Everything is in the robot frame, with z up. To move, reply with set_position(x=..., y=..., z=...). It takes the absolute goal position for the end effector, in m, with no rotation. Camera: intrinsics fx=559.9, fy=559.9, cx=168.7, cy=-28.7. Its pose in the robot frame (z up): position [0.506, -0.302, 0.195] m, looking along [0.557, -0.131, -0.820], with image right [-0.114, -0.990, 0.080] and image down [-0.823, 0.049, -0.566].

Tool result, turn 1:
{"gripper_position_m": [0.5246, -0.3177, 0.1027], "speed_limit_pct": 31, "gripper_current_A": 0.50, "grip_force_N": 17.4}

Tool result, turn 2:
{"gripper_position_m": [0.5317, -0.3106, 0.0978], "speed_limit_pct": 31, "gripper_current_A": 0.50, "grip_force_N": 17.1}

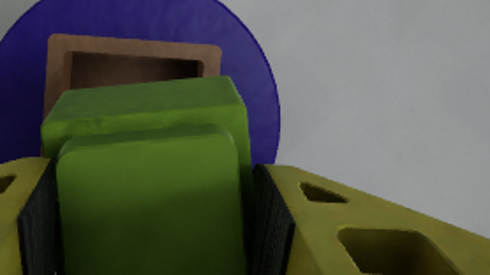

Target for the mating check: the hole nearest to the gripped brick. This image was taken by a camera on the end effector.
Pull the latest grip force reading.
17.1 N
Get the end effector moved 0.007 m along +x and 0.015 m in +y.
set_position(x=0.5387, y=-0.2956, z=0.0978)
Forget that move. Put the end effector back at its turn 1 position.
set_position(x=0.5246, y=-0.3177, z=0.1027)
